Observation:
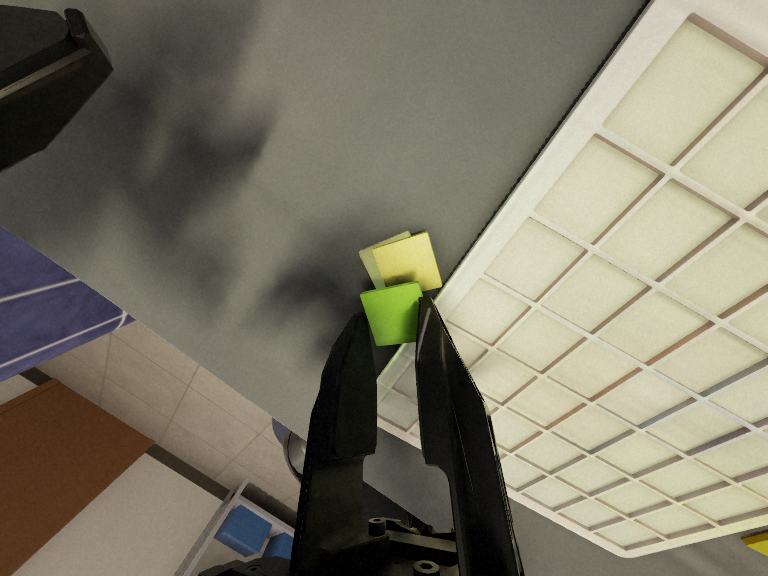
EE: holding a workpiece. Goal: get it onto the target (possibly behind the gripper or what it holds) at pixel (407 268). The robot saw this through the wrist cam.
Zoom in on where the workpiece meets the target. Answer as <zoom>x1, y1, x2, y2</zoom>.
<zoom>270, 190, 450, 370</zoom>
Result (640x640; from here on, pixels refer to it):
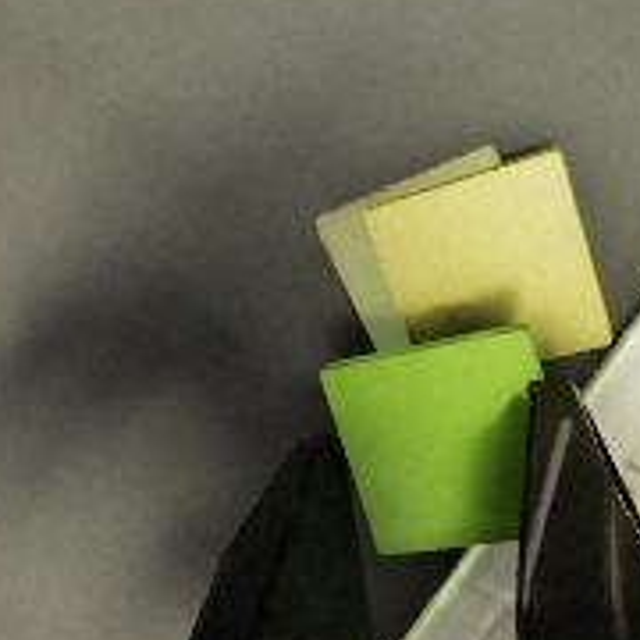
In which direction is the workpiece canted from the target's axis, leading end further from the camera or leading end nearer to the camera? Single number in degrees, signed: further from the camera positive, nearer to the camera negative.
4.2
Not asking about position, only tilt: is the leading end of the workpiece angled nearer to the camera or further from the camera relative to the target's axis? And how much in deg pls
further, 4.2°
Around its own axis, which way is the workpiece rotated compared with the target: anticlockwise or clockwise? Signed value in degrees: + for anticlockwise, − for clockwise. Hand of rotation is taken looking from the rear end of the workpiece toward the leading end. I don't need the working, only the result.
-1.8
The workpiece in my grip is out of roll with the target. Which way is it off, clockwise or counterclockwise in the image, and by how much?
Clockwise, by 1.8°.
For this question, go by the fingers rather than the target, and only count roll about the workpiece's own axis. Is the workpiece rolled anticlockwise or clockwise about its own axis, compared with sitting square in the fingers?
clockwise
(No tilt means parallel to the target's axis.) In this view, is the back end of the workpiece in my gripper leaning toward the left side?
Yes
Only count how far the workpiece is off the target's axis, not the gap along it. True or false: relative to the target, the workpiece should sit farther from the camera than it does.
False
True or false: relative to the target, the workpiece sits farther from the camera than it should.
True
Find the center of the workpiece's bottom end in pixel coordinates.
(452, 441)
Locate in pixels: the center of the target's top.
(487, 278)
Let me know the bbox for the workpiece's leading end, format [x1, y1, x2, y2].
[327, 320, 581, 544]
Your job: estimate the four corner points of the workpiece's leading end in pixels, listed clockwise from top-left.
(327, 362), (529, 320), (581, 521), (386, 544)
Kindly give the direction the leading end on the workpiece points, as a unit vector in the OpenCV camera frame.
[0.27, -0.31, 0.91]
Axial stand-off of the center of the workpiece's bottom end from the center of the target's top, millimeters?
13.1 mm
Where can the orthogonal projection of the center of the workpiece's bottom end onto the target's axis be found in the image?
(475, 315)
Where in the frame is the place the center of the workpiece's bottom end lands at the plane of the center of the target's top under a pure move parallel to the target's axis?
(466, 393)
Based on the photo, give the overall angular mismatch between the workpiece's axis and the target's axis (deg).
6.8°
